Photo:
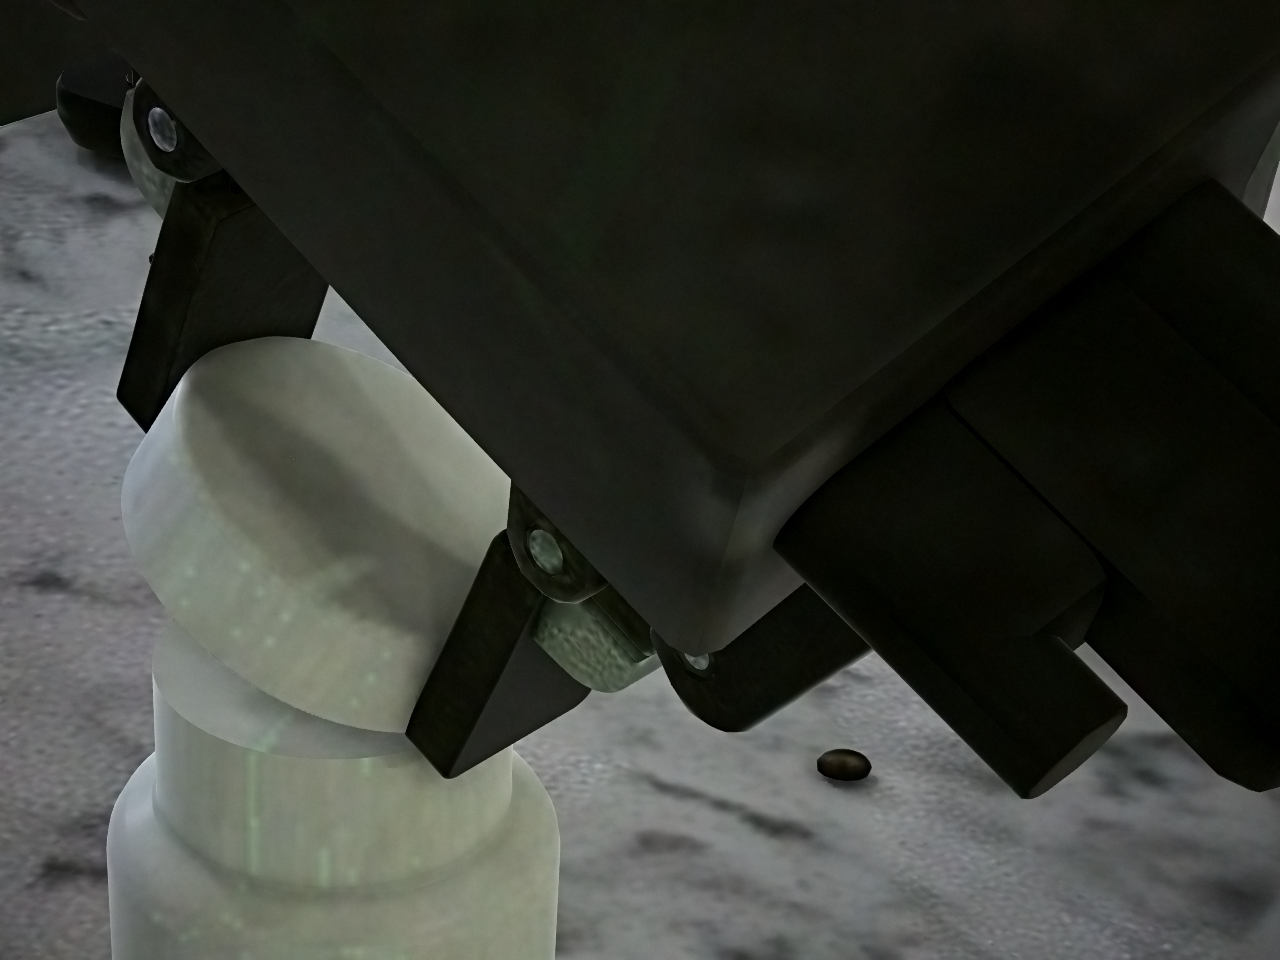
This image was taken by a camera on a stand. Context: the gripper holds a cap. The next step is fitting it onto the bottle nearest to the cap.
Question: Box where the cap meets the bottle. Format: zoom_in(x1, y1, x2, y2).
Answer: zoom_in(0, 240, 690, 930)
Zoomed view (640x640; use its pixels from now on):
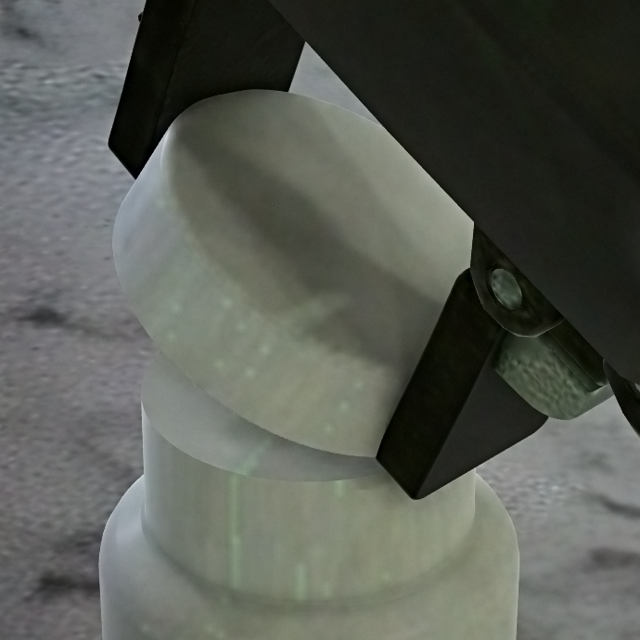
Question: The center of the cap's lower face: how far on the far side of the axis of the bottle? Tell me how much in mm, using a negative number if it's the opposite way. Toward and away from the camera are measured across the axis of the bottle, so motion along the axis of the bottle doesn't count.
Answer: -3.7
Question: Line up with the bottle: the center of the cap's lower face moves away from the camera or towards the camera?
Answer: Away
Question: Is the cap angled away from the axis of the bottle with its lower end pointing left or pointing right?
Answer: Left
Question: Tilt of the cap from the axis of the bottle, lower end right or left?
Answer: Left
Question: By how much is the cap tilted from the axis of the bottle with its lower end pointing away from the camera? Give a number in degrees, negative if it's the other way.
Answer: 10
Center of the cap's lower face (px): (295, 306)
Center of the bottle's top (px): (311, 386)
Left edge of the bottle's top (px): (140, 387)
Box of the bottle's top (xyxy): [141, 301, 478, 481]
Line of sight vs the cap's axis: 54°
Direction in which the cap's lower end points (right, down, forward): [-0.51, 0.69, 0.51]
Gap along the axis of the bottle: 13.5 mm
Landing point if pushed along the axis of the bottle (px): (296, 403)
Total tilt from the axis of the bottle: 29°
